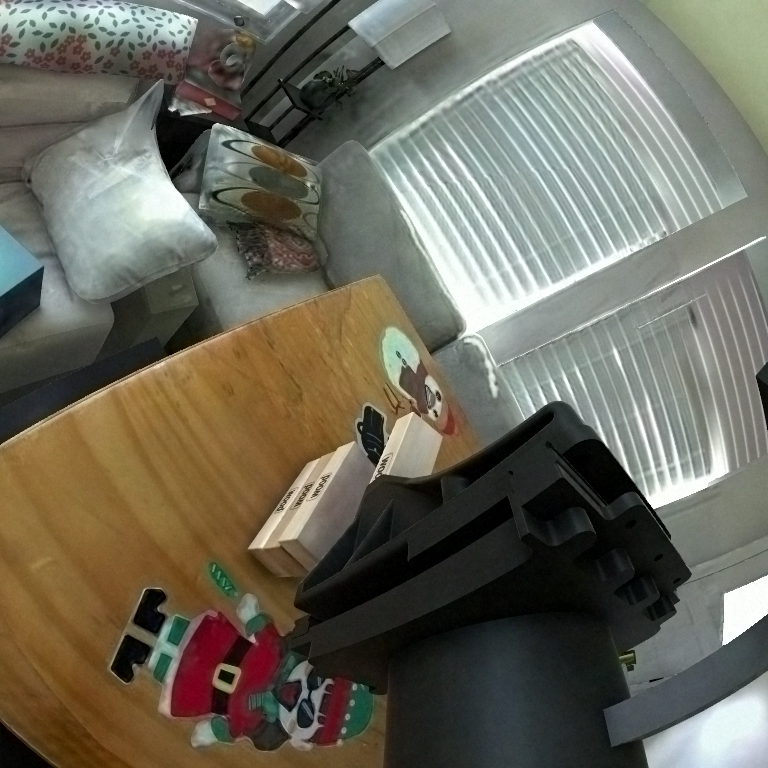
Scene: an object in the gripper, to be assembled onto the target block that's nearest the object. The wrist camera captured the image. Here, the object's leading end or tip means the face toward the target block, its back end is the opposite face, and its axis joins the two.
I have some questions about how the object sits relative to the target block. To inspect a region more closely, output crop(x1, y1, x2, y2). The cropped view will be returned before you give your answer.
crop(250, 400, 510, 660)
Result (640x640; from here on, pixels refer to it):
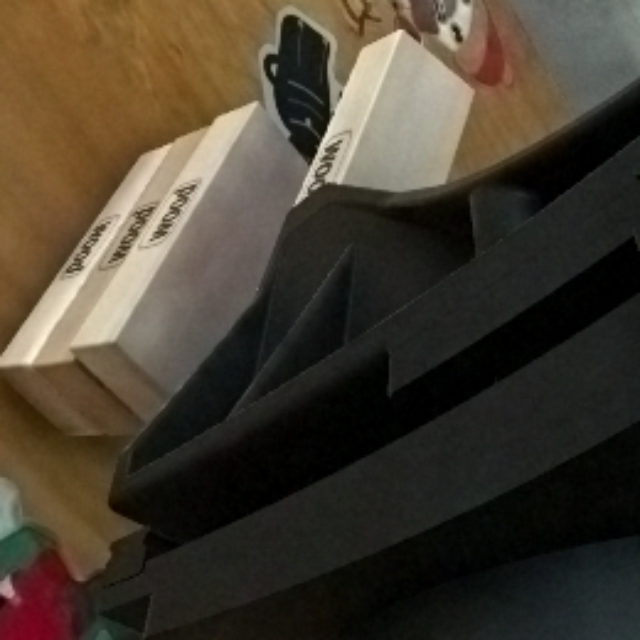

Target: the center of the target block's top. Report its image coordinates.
(229, 246)

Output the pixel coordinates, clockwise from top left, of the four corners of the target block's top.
(258, 96), (318, 173), (195, 424), (109, 341)

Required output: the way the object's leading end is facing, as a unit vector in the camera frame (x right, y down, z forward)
[-0.60, 0.38, 0.71]

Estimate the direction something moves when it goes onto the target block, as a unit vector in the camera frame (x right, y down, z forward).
[-0.77, 0.39, 0.50]

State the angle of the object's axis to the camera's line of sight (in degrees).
39°

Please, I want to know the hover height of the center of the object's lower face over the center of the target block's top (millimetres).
20.8 mm

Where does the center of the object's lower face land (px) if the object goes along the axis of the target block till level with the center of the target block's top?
(273, 233)

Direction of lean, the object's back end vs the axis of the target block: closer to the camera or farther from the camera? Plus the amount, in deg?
closer, 16°

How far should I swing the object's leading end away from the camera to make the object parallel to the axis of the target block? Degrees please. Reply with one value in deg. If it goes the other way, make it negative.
-16

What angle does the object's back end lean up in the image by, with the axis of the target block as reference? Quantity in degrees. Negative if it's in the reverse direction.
0

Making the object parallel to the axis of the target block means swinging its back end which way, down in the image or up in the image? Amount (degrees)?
0°

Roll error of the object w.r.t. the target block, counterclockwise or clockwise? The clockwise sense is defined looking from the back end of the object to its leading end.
counterclockwise

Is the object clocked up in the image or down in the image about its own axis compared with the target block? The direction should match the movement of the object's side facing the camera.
down

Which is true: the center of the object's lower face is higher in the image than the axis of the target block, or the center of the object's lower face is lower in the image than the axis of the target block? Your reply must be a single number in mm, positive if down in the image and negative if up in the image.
0.0

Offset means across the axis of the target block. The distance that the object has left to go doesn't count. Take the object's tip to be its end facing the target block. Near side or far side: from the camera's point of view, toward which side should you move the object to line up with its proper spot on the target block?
Near side

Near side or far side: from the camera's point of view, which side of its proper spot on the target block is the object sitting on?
Far side
